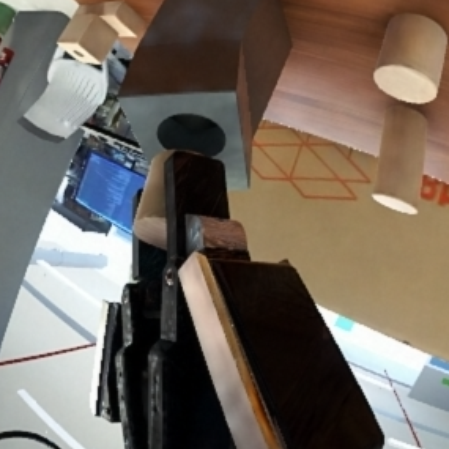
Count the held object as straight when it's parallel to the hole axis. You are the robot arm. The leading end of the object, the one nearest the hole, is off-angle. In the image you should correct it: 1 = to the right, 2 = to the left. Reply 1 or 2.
2

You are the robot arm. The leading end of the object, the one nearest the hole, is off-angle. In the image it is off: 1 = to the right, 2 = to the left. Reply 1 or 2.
1

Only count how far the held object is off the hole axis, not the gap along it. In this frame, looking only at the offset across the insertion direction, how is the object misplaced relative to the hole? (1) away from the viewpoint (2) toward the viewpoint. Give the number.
1

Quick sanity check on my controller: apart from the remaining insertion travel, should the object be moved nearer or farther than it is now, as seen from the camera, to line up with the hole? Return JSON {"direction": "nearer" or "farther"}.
{"direction": "nearer"}
